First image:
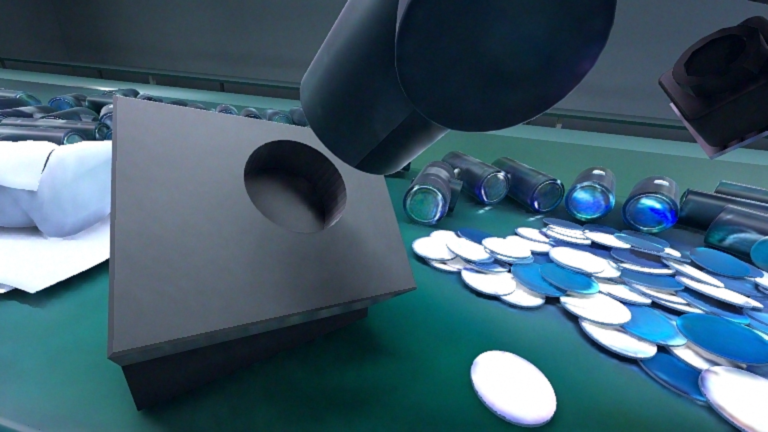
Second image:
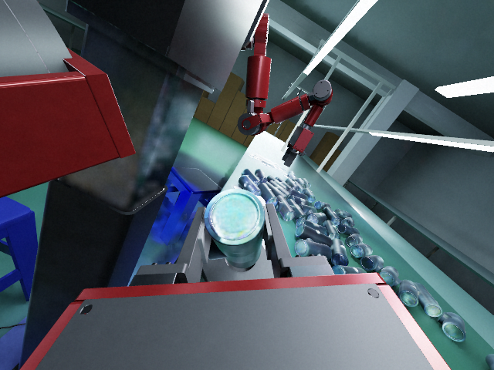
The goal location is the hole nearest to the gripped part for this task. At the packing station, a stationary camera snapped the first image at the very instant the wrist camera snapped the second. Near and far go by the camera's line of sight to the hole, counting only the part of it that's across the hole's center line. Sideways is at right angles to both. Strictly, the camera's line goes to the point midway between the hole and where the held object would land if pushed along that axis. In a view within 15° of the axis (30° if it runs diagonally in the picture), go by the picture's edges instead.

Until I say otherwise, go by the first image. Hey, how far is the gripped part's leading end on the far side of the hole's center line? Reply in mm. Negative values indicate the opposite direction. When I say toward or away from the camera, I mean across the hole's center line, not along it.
+6.1
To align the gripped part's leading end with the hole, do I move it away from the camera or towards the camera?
towards
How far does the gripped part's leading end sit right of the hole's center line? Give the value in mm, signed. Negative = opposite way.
+3.6
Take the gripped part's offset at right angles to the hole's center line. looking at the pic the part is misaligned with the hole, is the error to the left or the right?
to the right
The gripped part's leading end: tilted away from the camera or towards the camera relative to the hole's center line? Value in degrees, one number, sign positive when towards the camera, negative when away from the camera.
+2
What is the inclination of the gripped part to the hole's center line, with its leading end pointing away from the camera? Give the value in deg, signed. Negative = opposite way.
-2
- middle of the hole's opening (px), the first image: (300, 183)
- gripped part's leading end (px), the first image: (358, 121)
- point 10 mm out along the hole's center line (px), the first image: (307, 173)
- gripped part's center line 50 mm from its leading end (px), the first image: (462, 3)
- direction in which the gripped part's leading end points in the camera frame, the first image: [-0.60, 0.39, 0.70]
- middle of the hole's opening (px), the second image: (241, 254)
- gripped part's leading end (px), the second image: (242, 248)
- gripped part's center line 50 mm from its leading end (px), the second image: (239, 236)
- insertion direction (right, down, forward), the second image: [0.06, 0.58, 0.82]
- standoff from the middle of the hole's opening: 45.0 mm
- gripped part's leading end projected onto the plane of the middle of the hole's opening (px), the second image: (244, 257)
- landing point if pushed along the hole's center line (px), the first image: (312, 180)
